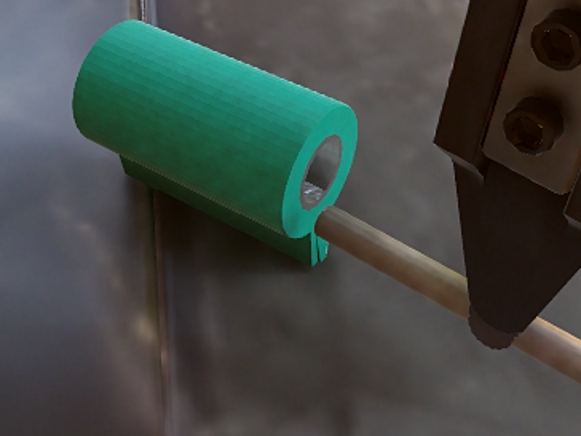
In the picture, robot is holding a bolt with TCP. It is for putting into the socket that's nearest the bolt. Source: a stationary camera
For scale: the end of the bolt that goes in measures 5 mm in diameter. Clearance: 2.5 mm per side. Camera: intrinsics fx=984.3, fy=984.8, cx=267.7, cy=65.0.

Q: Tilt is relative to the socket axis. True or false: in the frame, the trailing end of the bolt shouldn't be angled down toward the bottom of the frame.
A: True

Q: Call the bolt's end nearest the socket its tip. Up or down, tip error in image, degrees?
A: Up 3.5°

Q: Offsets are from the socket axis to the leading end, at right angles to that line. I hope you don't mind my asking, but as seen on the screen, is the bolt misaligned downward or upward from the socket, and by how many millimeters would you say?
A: Downward, 6.1 mm

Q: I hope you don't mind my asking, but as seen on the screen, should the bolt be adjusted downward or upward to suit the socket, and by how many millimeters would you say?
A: Upward, 6.1 mm

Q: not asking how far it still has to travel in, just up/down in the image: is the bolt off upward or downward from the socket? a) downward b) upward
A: a

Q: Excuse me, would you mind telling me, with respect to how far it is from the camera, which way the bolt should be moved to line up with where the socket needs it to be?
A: Farther from the camera

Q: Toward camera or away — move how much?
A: 1.8 mm away from the camera.

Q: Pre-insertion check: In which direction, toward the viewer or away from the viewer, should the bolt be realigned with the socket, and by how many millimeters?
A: Away from the viewer, 1.8 mm
